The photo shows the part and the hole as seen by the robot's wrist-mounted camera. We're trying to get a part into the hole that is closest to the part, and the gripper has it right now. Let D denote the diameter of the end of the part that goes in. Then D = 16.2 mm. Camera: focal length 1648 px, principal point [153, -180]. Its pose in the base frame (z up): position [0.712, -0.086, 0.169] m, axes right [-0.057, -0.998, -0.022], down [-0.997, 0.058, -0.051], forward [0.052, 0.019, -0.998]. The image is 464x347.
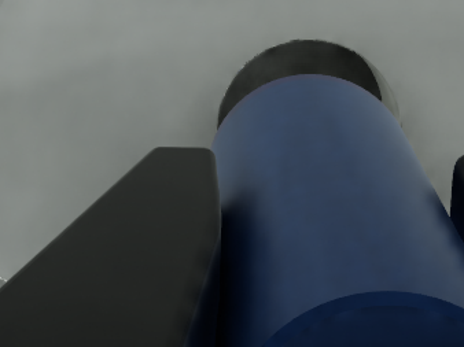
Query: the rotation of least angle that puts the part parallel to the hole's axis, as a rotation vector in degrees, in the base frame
[-1, 6, 0]

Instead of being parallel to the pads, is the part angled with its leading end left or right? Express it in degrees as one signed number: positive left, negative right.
0

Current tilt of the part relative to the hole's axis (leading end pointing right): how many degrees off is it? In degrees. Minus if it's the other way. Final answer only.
-1

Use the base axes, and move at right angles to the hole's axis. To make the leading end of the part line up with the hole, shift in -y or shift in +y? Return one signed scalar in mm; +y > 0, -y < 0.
-1.6

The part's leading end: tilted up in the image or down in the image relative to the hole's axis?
up

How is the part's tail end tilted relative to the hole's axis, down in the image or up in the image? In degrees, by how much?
6° down

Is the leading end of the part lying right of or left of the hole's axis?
left

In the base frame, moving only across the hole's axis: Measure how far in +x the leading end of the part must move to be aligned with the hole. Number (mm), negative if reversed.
0.1

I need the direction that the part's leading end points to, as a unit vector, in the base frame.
[0.11, 0.01, -0.99]

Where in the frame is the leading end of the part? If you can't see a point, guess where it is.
[309, 173]

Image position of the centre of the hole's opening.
[309, 132]

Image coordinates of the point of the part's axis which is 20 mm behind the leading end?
[336, 256]

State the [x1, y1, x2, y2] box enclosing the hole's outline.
[217, 40, 401, 225]

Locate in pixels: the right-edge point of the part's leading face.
[412, 173]

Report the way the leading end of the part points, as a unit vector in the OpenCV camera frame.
[0.01, -0.06, 1.00]

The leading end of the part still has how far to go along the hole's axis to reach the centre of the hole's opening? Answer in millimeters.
Can't tell exactly when looking along the axis: probably 10 to 26 mm. A side view would help.

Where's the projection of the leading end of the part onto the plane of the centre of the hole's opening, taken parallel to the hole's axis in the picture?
[291, 134]

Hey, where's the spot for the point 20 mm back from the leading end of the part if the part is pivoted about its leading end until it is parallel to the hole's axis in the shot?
[331, 223]
